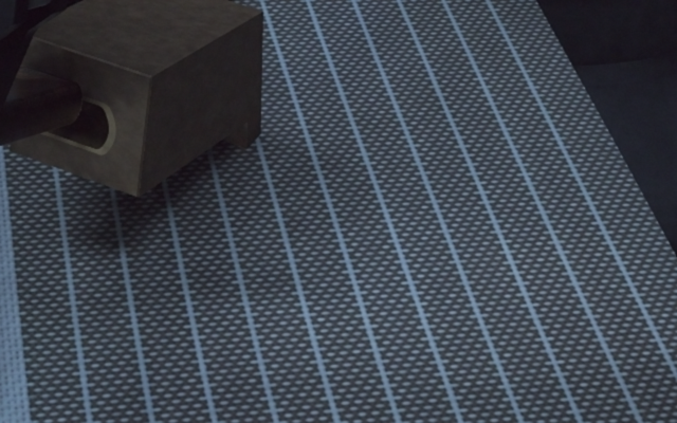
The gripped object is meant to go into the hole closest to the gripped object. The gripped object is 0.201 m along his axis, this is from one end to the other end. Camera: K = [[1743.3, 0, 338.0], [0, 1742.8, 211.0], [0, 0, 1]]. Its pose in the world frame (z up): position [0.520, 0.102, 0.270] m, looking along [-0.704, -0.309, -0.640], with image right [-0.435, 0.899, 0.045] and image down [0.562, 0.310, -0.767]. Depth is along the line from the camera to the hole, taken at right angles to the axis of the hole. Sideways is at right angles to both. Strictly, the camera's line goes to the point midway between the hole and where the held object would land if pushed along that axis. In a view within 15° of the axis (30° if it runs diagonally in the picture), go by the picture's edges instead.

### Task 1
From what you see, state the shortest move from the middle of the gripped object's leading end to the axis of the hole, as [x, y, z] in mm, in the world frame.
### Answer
[1.1, 5.6, -4.4]
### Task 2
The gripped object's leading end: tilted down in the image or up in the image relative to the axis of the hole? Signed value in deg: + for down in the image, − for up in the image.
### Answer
5
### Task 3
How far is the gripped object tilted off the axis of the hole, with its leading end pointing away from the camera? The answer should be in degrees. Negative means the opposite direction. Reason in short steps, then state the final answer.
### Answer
Leading end at (50, 93)
10 mm back along its center line: (29, 100)
If it were straight, that would be at (24, 107)
The difference has a component of 7.1 px toward the camera
At about 3.62 px/mm, that's 7.1 / 3.62 = 2.0 mm
Its rear end leans asin(2.0 / 10) = 12° that way, so its leading end points away from the camera
Final answer: 12
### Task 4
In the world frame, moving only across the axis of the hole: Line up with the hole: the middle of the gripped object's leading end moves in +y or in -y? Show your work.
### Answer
Move down in the image ≈ 7.1 mm, along [0.18, 0.67, -0.72]
Move away from the camera ≈ -1.2 mm, along [0.16, -0.75, -0.65]
y: 7.1 × 0.67 + -1.2 × -0.75 = 5.7 mm
Final answer: +y
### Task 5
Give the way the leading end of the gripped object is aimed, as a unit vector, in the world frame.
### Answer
[-0.90, -0.08, -0.43]
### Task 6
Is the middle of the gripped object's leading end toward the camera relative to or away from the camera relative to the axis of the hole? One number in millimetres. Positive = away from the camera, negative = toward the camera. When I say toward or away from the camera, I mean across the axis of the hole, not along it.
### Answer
1.2
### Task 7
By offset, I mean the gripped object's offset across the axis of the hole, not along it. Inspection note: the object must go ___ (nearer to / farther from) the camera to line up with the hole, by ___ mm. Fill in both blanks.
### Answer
Nearer to, 1.2 mm
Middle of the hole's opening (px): (72, 118)
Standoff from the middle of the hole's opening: 0.8 mm
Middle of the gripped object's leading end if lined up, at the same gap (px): (70, 119)
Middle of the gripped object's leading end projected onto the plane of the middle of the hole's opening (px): (52, 92)
